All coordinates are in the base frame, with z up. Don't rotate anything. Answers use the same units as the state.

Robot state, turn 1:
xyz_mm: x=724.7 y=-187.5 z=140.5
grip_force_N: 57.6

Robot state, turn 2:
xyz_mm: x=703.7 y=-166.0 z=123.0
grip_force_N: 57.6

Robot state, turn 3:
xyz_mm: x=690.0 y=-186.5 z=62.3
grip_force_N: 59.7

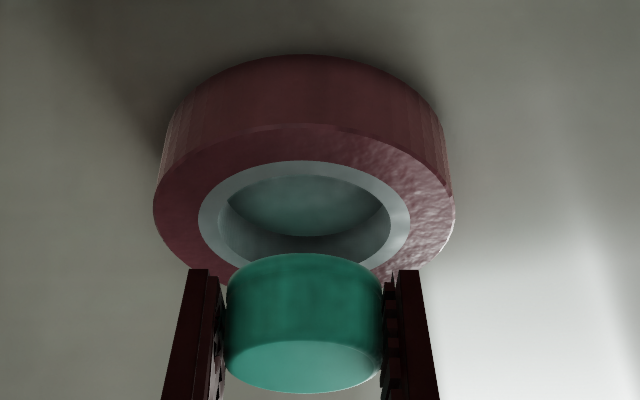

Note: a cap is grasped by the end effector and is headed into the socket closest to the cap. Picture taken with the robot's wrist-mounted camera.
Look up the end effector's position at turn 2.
x=703.7 y=-166.0 z=123.0

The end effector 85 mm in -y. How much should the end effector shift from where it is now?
x=0.0 y=-85.0 z=0.0
